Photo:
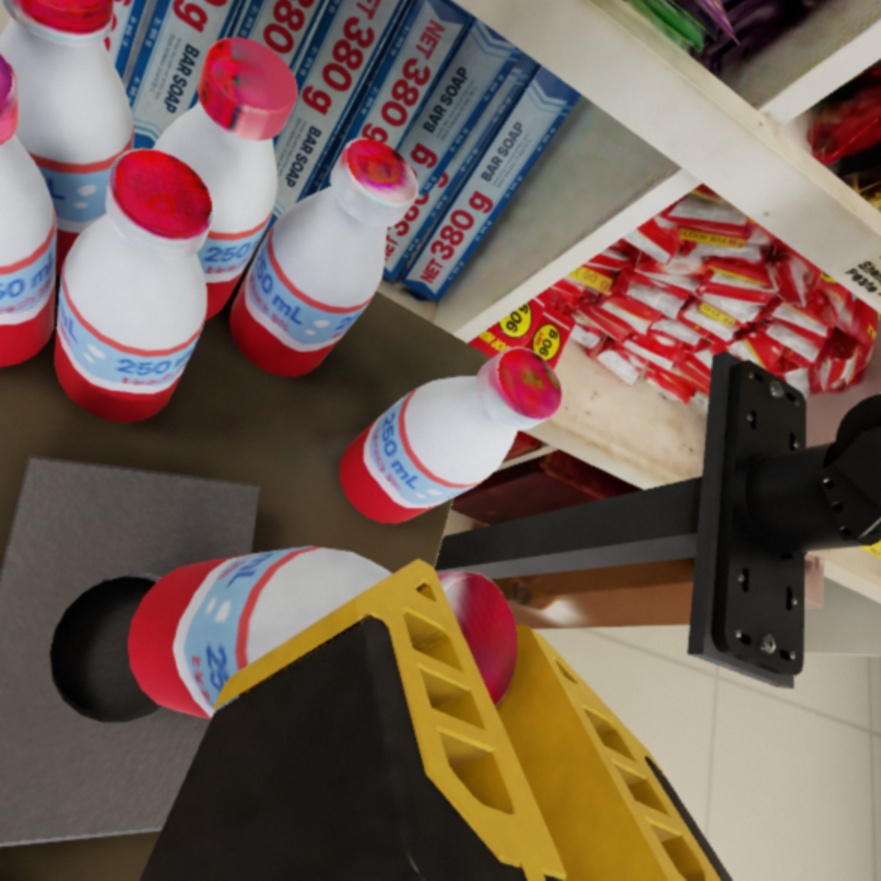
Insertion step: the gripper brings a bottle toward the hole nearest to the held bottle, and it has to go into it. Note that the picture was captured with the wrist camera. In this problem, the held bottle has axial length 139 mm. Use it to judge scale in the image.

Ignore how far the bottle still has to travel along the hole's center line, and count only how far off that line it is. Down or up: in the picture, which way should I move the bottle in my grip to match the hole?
down
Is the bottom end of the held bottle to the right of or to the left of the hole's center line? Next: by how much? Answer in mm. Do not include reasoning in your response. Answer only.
19 mm right
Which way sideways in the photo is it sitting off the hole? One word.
right
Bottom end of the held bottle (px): [194, 634]
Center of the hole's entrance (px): [129, 645]
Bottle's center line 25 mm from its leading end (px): [225, 635]
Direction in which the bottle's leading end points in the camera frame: [-0.67, 0.23, 0.70]
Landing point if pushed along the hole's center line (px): [189, 633]
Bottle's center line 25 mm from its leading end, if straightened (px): [207, 635]
